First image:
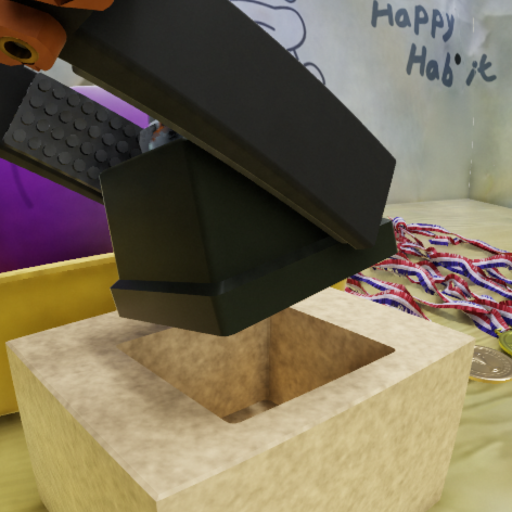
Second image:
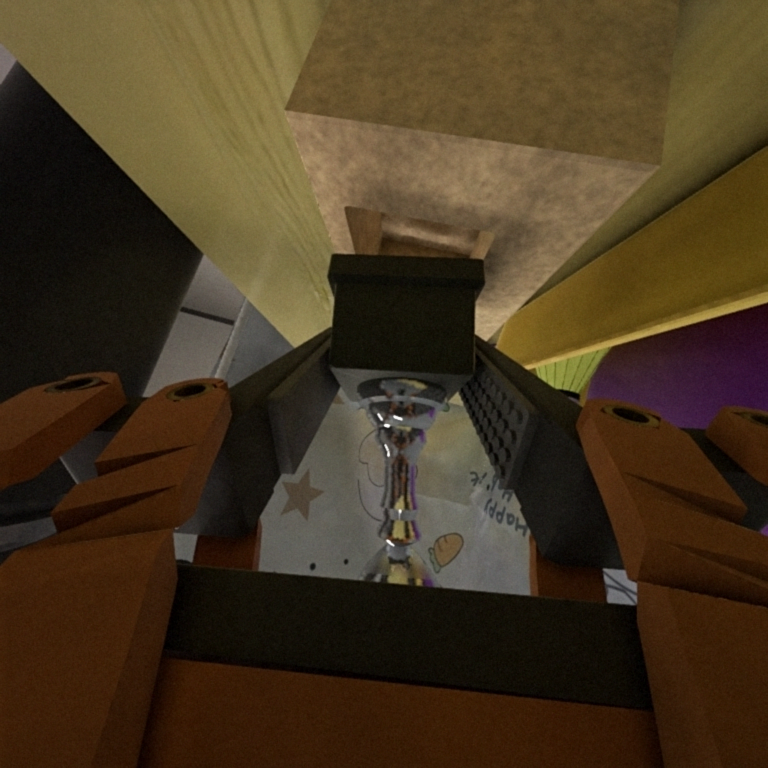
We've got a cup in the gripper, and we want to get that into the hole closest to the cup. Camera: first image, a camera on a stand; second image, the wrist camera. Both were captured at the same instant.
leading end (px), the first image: (254, 283)
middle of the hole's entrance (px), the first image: (255, 347)
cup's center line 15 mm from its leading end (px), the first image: (237, 221)
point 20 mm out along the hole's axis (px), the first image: (254, 267)
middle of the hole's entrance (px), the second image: (412, 272)
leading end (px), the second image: (402, 307)
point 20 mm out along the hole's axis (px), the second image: (400, 316)
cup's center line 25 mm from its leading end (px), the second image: (399, 365)
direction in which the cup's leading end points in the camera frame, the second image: [0.07, -0.95, 0.31]
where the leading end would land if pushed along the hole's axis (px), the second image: (412, 272)
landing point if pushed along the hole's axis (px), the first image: (254, 347)
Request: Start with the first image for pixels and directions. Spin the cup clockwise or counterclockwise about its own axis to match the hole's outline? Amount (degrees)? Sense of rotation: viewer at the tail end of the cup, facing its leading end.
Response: 1° counterclockwise
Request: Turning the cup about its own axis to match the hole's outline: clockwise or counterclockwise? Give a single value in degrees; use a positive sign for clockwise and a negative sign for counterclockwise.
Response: -1
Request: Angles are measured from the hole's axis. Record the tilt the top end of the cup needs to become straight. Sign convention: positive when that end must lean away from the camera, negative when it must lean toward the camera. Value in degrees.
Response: -4°
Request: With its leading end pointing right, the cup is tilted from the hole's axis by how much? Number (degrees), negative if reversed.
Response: 14
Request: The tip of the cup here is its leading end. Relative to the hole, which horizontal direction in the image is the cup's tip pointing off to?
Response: Right
